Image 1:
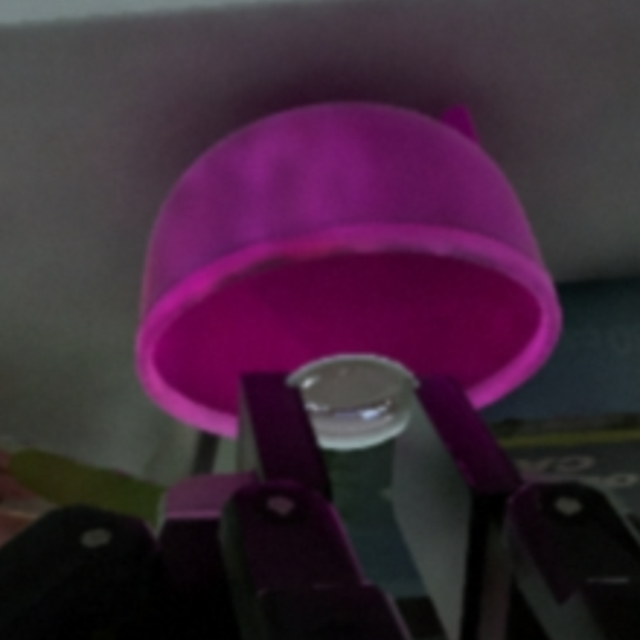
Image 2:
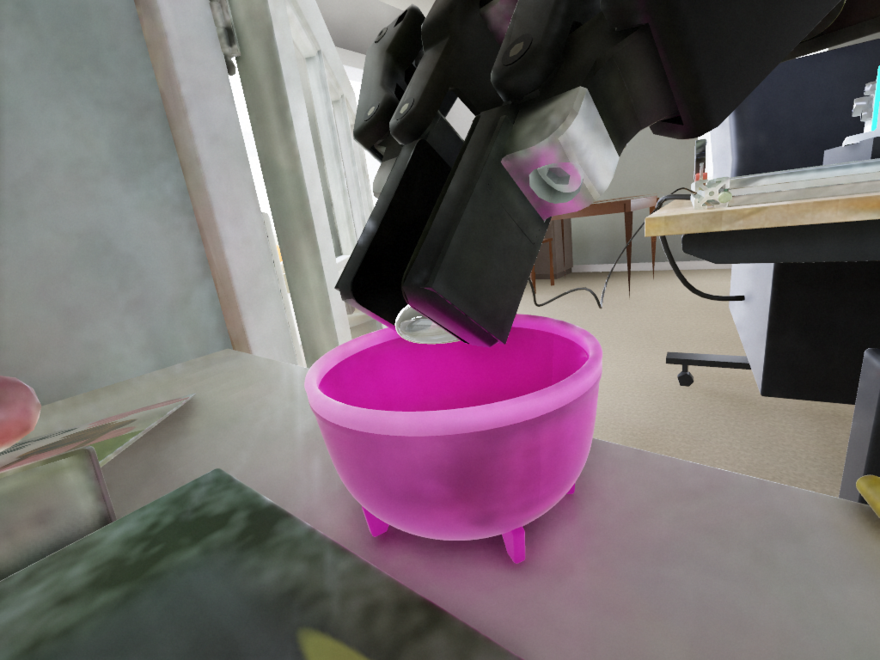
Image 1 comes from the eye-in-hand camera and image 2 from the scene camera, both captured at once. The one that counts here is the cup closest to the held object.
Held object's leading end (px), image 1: (345, 382)
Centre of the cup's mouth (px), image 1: (346, 358)
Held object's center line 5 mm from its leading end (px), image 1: (349, 413)
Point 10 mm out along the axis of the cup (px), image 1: (354, 424)
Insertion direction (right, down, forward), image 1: [-0.04, -0.87, 0.50]
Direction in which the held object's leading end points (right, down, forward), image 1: [-0.03, -0.84, 0.54]
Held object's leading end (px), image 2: (444, 334)
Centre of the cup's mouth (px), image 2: (449, 349)
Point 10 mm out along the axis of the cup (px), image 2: (443, 302)
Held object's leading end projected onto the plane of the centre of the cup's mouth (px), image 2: (446, 350)
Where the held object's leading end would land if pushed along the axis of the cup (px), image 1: (343, 361)
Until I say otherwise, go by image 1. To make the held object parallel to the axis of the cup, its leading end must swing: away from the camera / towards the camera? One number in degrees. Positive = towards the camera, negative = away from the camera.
3
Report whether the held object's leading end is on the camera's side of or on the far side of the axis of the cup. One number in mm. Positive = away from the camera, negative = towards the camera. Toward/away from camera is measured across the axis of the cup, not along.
0.5
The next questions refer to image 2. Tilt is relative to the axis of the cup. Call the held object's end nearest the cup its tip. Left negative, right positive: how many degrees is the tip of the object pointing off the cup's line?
-2°
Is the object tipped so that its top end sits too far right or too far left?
right
